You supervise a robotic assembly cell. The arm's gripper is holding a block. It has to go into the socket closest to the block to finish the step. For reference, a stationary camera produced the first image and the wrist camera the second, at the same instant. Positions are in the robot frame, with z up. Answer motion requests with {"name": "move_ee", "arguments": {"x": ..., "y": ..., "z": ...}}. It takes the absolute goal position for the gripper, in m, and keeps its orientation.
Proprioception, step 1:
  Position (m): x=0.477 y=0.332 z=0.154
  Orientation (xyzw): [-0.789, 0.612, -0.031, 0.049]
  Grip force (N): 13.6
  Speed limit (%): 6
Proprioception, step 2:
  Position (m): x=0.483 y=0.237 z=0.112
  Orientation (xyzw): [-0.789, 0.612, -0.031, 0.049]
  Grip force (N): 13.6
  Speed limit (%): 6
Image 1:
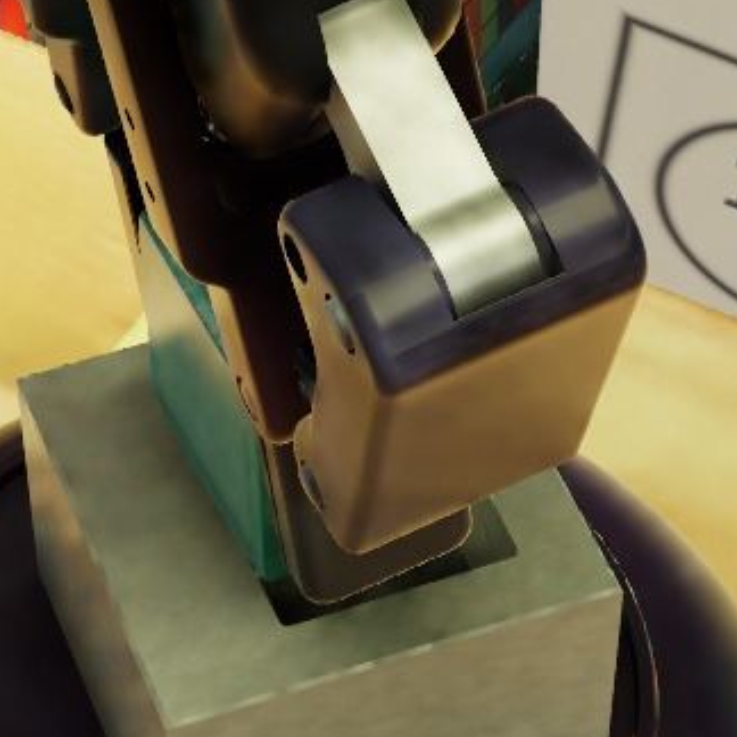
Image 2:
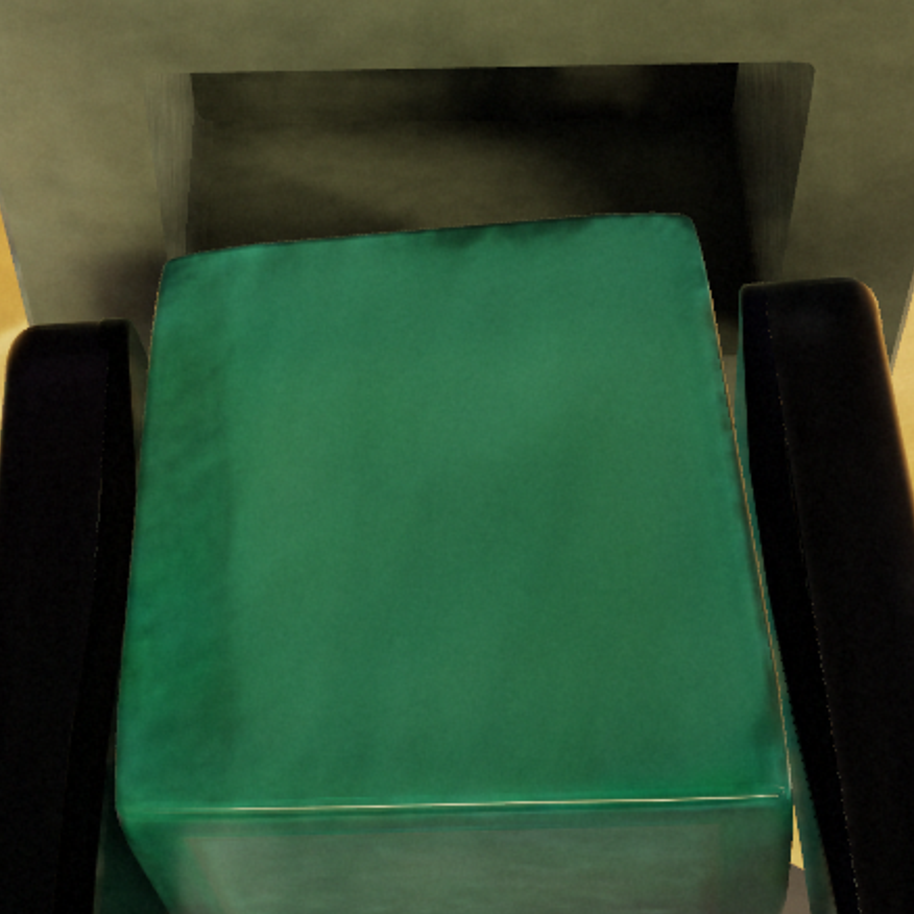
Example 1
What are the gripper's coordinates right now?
x=0.483 y=0.237 z=0.112
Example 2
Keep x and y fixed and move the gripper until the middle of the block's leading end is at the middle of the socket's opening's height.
{"name": "move_ee", "arguments": {"x": 0.483, "y": 0.237, "z": 0.108}}
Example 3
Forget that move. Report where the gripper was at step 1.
x=0.477 y=0.332 z=0.154
